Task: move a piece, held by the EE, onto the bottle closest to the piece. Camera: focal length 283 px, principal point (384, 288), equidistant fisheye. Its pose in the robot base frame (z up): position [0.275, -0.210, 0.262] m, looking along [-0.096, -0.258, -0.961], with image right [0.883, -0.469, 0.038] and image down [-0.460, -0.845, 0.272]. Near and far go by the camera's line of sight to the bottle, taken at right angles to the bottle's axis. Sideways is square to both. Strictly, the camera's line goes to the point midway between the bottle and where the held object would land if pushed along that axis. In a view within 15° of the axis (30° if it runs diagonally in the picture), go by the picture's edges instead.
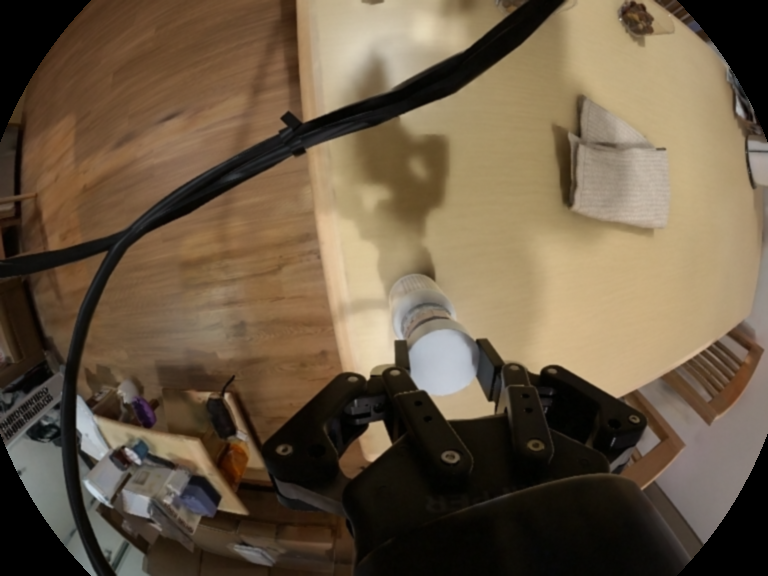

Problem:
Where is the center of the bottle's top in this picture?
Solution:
(435, 342)
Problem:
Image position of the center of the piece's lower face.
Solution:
(439, 352)
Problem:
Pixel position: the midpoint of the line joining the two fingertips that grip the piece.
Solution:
(440, 353)
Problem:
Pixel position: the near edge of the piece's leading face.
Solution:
(426, 321)
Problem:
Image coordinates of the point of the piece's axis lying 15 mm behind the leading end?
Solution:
(443, 363)
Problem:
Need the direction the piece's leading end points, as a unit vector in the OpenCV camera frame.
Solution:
[0.05, -0.22, 0.98]
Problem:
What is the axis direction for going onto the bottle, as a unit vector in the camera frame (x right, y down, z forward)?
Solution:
[-0.04, -0.27, 0.96]
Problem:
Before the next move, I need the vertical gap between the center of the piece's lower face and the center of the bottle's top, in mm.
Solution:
13.8 mm
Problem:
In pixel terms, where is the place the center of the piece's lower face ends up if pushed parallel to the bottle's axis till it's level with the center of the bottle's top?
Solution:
(435, 342)
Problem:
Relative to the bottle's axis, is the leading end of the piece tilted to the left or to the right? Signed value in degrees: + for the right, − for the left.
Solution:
3
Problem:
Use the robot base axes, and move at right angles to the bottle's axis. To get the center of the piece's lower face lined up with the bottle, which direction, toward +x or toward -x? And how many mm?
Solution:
-x, 0.2 mm
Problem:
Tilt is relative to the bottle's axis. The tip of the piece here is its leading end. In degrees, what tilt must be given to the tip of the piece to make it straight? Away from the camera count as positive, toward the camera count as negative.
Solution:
-5°
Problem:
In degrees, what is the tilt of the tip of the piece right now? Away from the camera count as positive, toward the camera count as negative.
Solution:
+5°
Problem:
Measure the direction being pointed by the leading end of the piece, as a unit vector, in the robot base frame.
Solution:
[0.05, -0.09, -0.99]
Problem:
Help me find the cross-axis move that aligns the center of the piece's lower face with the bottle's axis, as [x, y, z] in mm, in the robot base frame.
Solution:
[-0.2, 0.1, 0.0]
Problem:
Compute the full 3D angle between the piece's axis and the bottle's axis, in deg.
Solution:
6 deg
